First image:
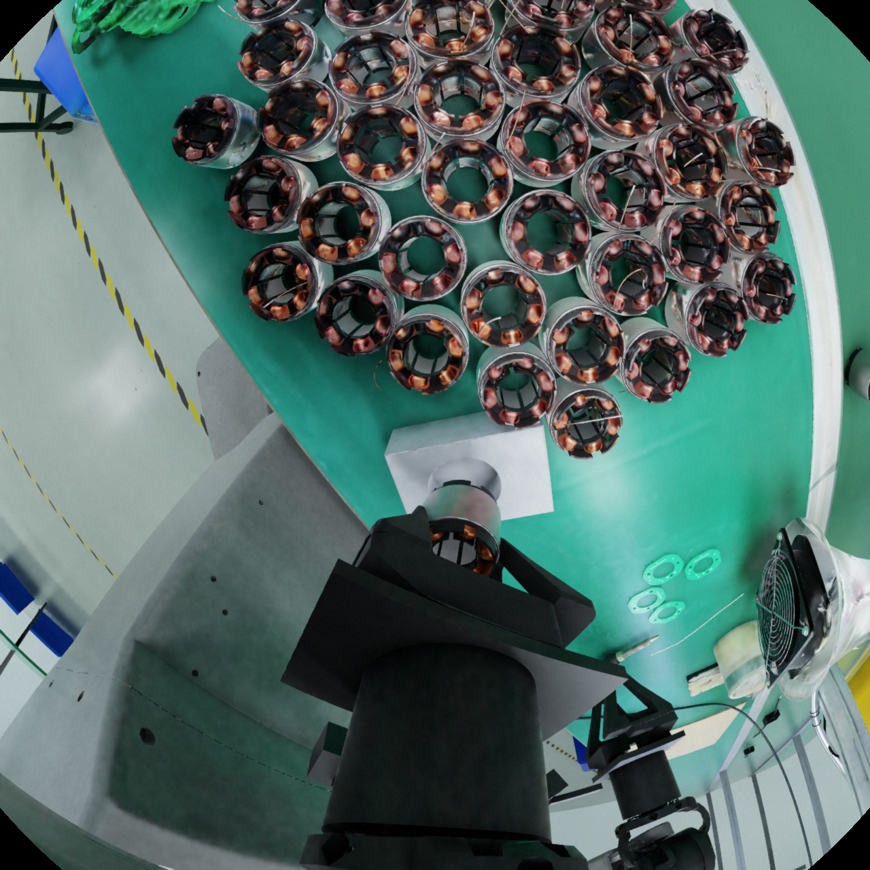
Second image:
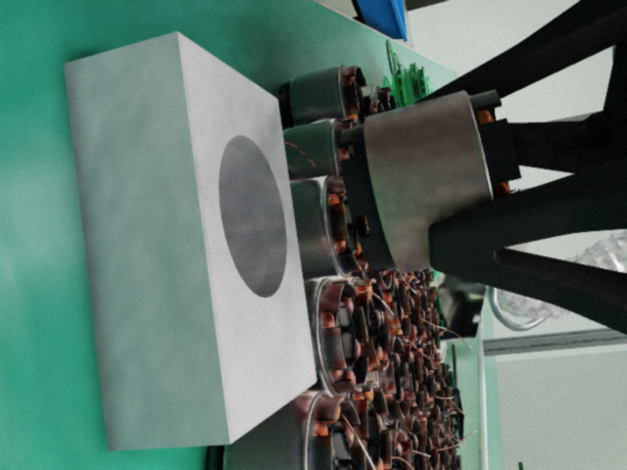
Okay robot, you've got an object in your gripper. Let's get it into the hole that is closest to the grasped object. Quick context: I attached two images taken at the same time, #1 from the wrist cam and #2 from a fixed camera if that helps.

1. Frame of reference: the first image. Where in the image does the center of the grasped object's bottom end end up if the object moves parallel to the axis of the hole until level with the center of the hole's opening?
(462, 479)
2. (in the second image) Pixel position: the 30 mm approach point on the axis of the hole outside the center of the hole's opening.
(358, 198)
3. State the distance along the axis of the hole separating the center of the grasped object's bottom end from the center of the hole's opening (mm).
29 mm
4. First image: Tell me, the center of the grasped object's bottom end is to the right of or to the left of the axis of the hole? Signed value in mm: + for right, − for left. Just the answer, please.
-1
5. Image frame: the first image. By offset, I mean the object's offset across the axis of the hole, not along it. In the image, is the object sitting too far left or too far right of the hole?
Left
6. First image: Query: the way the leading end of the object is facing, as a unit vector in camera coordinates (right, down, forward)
[0.15, -0.46, 0.88]
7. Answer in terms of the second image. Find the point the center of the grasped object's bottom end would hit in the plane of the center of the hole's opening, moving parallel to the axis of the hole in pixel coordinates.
(265, 218)
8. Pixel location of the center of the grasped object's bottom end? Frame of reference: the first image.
(461, 509)
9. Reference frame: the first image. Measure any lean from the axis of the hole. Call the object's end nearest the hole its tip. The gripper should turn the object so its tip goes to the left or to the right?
So the tip goes to the left.
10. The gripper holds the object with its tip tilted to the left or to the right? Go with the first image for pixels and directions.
The tip is tilted to the right.
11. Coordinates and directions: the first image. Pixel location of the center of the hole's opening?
(464, 487)
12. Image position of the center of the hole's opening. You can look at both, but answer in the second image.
(256, 216)
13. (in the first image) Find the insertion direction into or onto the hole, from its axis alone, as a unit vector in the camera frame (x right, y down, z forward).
[0.08, -0.49, 0.87]
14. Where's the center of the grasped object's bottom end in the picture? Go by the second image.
(360, 201)
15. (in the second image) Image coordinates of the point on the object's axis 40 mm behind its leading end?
(506, 167)
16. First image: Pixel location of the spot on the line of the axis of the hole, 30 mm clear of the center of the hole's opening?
(463, 519)
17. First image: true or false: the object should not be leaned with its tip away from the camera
true
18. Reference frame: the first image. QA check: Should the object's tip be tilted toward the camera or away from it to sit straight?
The tip should be tilted 2° toward the camera.
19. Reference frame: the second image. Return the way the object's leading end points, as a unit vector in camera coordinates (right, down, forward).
[-0.95, 0.21, 0.24]
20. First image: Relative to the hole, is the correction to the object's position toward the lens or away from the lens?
Away from the lens
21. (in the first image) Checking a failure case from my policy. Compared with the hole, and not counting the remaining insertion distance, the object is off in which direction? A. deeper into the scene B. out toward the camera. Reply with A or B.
B
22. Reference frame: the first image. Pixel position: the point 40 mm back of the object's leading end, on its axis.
(453, 559)
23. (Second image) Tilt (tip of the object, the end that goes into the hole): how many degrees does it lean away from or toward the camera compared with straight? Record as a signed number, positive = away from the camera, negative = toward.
-3°
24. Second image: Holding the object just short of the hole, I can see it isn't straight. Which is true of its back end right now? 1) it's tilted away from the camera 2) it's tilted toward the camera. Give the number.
1
